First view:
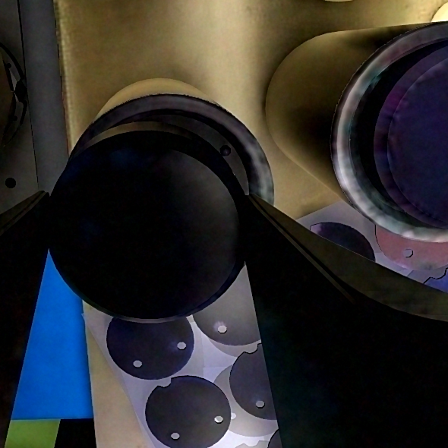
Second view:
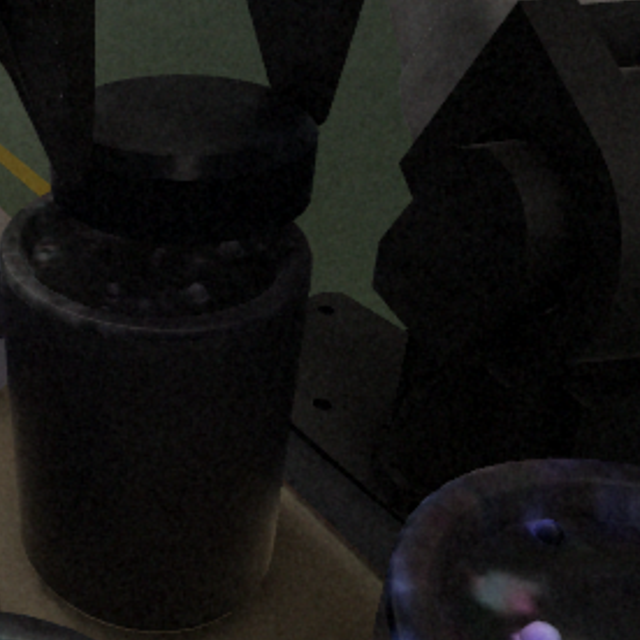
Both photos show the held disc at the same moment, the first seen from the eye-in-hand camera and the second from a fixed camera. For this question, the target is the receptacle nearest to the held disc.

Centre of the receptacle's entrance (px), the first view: (166, 201)
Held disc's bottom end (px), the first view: (147, 213)
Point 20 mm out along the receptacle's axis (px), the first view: (169, 221)
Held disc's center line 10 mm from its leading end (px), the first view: (147, 225)
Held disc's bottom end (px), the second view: (176, 182)
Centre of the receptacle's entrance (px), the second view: (150, 238)
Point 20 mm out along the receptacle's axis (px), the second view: (152, 161)
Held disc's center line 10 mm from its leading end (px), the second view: (178, 142)
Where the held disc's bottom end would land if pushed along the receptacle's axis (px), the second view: (174, 231)
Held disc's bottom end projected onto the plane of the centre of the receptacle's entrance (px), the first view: (147, 200)

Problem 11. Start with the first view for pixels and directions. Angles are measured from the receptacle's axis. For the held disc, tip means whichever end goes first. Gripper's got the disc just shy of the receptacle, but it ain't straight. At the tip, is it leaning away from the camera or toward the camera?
Toward

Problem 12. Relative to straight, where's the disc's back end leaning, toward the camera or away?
It's leaning away from the camera.

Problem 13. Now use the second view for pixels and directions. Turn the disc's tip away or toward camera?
away

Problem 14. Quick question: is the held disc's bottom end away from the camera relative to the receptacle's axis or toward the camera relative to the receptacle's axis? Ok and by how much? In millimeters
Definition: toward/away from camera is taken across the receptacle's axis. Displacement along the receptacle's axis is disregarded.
Away, 3 mm
